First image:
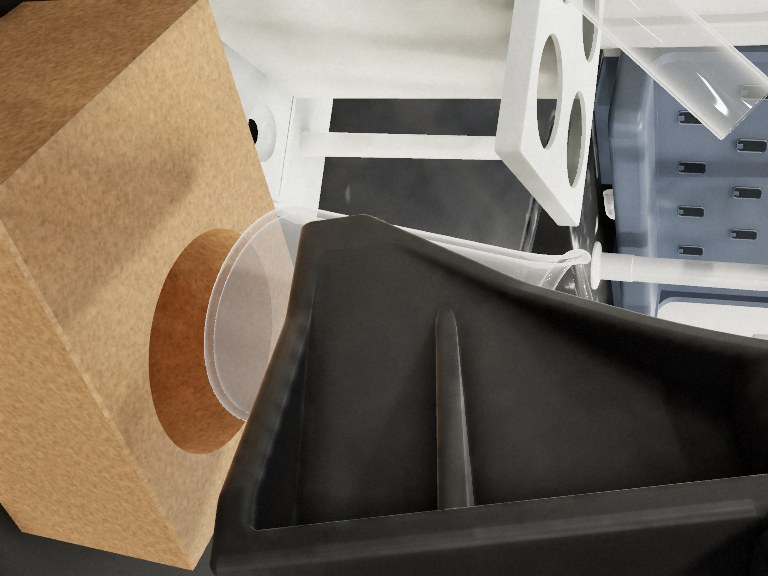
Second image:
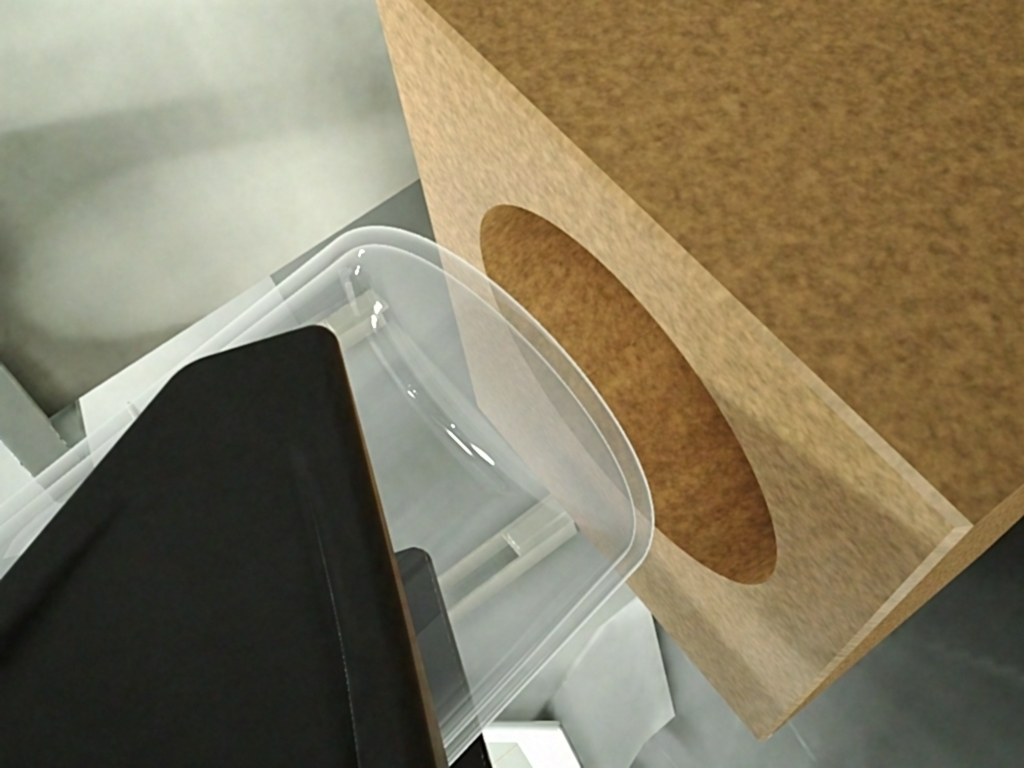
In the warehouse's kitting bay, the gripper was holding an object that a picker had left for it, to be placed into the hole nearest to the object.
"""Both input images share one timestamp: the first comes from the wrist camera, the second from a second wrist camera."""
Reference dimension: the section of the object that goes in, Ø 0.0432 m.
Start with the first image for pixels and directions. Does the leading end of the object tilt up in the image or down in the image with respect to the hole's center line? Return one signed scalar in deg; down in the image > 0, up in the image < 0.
-8
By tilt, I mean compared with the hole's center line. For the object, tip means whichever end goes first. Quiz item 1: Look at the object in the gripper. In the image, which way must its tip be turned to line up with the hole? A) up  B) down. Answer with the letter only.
B
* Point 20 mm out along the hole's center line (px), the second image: [448, 522]
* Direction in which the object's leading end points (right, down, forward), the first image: [-0.88, -0.21, 0.43]
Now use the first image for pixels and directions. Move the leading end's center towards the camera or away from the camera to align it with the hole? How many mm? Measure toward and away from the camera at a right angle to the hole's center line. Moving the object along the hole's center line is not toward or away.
Towards, 5.0 mm
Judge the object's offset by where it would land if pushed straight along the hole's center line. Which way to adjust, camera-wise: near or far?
Near.
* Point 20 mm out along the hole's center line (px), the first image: [309, 351]
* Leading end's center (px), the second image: [505, 386]
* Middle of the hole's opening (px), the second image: [614, 400]
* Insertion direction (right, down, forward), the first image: [-0.93, -0.08, 0.36]
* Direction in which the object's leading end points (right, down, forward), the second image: [0.70, -0.64, 0.32]
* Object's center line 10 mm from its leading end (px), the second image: [432, 452]
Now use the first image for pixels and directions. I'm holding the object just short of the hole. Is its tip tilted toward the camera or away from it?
Away from the camera.
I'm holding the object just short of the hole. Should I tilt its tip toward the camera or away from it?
Toward the camera.
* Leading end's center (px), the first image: [266, 310]
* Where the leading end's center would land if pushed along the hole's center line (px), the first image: [234, 307]
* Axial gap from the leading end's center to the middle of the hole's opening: 7.1 mm
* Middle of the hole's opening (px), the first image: [217, 341]
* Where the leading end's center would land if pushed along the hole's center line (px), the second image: [560, 347]
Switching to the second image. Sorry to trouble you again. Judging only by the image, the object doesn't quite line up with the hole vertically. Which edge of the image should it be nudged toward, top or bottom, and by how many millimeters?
Bottom, 7.4 mm
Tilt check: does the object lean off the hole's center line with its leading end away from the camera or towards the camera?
Away
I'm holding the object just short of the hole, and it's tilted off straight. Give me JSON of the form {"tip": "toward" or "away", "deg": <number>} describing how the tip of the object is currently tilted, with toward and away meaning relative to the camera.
{"tip": "away", "deg": 6}
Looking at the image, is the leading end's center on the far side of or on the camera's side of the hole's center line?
Far side
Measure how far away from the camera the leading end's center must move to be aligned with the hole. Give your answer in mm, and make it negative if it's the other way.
-4.3
